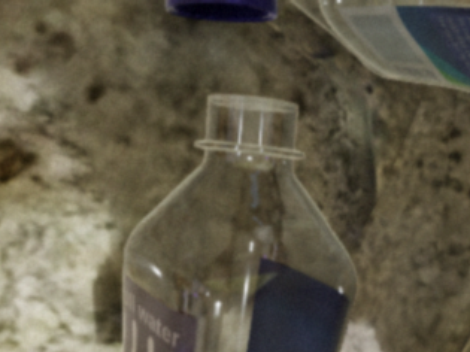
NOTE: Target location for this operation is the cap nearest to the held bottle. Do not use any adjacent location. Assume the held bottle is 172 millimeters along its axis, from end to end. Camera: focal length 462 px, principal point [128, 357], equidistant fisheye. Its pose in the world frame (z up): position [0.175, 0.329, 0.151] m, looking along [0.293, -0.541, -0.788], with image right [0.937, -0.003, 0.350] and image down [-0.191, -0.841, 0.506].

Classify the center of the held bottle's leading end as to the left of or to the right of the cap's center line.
right

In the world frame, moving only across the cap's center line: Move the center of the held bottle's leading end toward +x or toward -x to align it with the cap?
-x

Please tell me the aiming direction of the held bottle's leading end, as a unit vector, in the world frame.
[0.07, 0.99, -0.08]

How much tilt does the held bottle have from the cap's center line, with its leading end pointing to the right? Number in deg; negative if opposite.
0

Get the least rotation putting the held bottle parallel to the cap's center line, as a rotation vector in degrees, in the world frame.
[5, 0, 3]

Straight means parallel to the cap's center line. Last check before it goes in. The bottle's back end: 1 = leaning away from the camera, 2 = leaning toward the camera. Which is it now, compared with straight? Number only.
2

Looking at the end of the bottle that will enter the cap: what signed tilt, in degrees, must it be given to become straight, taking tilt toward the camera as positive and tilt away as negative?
6°

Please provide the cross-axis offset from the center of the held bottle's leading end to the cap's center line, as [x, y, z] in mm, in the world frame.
[-6.7, 0.1, -8.2]

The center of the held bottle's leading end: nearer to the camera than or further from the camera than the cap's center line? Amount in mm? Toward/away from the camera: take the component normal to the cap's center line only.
Can't tell exactly from this view: somewhere between 12.0 mm nearer and 1.0 mm nearer. I'd look again from closer, or from another side.
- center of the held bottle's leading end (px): [253, 100]
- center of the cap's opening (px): [221, 12]
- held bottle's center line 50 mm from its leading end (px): [238, 268]

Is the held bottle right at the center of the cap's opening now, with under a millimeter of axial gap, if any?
no
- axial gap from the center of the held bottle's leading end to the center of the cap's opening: 25.8 mm
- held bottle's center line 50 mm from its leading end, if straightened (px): [238, 263]
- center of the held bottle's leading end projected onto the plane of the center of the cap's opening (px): [257, 13]
